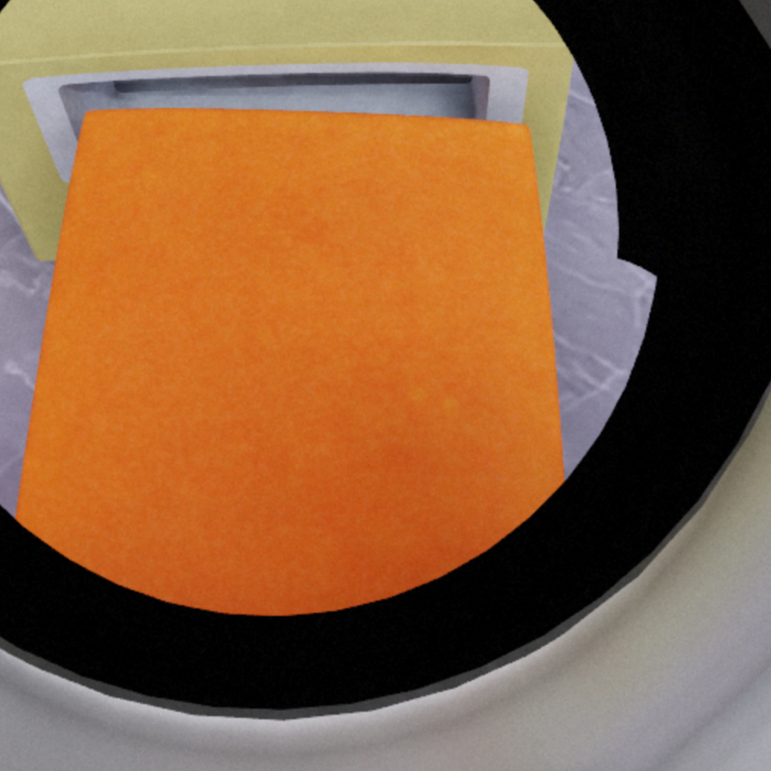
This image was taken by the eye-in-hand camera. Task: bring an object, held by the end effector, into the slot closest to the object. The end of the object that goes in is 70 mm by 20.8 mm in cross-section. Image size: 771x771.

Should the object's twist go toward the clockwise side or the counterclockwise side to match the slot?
counterclockwise
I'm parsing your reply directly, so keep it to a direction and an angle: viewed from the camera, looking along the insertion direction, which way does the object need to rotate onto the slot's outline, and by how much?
counterclockwise 5.8°
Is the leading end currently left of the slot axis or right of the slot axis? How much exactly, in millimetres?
right, 6.0 mm
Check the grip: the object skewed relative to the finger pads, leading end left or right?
right
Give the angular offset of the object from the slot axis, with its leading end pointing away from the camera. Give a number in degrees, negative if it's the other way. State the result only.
-7.8
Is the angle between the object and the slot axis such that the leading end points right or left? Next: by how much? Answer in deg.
left, 2.2 degrees
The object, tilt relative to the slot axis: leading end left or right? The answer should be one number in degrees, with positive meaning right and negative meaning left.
-2.2
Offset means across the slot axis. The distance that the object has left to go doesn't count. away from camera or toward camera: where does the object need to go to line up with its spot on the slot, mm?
away from camera, 0.7 mm
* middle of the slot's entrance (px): (273, 124)
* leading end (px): (307, 146)
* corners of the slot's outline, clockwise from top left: (56, 84), (490, 71), (482, 169), (88, 175)
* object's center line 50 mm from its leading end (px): (294, 439)
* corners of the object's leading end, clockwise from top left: (86, 101), (530, 116), (505, 192), (108, 177)
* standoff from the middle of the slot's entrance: 5.1 mm
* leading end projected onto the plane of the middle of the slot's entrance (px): (309, 125)
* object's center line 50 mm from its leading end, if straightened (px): (283, 417)
